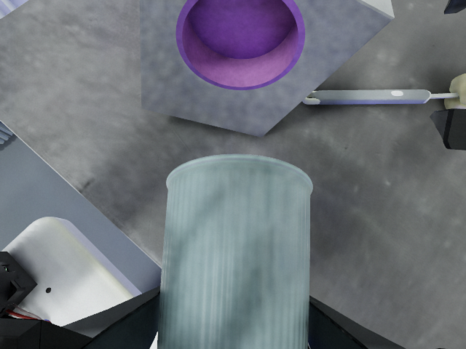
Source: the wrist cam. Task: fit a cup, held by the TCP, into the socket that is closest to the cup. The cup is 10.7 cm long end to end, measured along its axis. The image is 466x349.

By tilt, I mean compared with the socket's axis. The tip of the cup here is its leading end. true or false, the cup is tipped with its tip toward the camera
false
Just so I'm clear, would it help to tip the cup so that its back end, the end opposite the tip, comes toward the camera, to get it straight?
No
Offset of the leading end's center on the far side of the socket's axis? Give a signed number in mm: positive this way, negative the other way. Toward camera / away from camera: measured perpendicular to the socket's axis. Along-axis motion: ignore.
0.0
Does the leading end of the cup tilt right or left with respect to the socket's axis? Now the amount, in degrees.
left, 0.5°
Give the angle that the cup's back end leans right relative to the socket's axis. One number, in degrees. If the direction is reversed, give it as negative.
0.5
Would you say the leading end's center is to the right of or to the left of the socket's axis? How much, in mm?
right, 4.9 mm
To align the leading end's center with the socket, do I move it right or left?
left
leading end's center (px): (237, 189)
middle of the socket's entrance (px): (239, 47)
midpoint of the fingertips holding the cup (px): (232, 300)
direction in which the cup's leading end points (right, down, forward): [0.05, -0.90, 0.44]
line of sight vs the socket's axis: 42.8°
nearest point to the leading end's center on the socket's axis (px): (229, 189)
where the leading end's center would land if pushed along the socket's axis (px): (245, 48)
